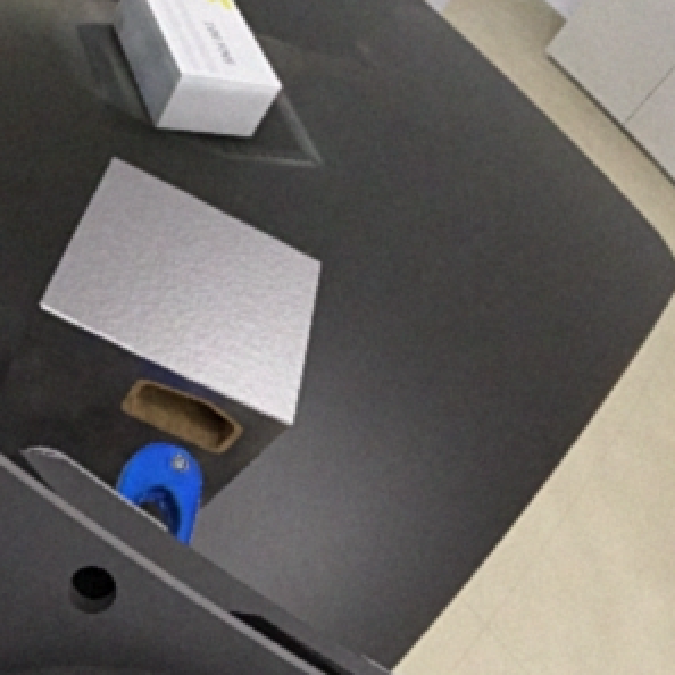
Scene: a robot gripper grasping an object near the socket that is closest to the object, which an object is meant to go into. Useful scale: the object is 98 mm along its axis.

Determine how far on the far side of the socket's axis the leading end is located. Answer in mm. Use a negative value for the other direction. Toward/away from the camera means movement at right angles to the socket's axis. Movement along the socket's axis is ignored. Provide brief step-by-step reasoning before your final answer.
Leading end at [171, 451], socket at [183, 415]
Gap along the axis ≈ 10.6 mm
Pushed straight in, it lands at [182, 415]
Its miss has a component of 0.1 px toward the camera
Scale that way ≈ 2.5 px/mm
Offset = 0.1 / 2.5 = 0.0 mm
Final answer: 0.0
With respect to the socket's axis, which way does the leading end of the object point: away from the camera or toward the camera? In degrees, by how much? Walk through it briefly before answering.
Leading end at [171, 451]
10 mm back along its center line: [160, 489]
If it were straight, that would be at [161, 487]
The difference has a component of 1.8 px away from the camera
At about 2.31 px/mm, that's 1.8 / 2.31 = 0.8 mm
Its back end leans asin(0.8 / 10) = 5° that way, so its leading end points toward the camera
Final answer: 5 degrees toward
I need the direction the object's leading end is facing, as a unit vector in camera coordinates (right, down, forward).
[0.23, -0.72, 0.66]
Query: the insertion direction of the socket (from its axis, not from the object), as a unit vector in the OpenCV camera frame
[0.21, -0.67, 0.71]
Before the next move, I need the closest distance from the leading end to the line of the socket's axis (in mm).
0.3
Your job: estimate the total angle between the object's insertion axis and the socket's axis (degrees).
5
